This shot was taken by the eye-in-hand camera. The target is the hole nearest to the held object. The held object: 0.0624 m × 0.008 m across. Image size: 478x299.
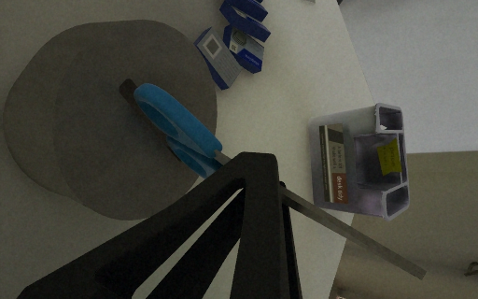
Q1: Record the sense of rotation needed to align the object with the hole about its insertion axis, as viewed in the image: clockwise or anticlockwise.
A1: anticlockwise

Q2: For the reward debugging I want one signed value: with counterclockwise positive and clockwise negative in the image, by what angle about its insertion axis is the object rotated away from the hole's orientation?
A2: -4°

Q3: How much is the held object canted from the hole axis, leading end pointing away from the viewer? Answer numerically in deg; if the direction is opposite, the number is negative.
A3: 12

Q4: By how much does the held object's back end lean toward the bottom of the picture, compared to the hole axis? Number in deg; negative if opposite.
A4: 10

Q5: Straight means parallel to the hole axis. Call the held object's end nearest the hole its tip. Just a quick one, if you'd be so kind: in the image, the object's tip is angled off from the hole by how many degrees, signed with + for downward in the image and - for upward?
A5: -10°

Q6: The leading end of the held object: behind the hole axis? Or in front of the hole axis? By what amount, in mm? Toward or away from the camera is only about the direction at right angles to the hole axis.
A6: in front, 0.4 mm

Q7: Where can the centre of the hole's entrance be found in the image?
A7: x=158, y=125

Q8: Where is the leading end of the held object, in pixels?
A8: x=161, y=126

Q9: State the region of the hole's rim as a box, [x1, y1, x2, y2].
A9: [118, 80, 187, 160]

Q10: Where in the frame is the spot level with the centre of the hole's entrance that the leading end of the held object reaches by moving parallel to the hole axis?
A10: x=158, y=125

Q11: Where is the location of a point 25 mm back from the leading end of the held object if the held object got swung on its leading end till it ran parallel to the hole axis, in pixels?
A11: x=195, y=133

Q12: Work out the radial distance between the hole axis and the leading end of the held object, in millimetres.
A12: 0.5 mm
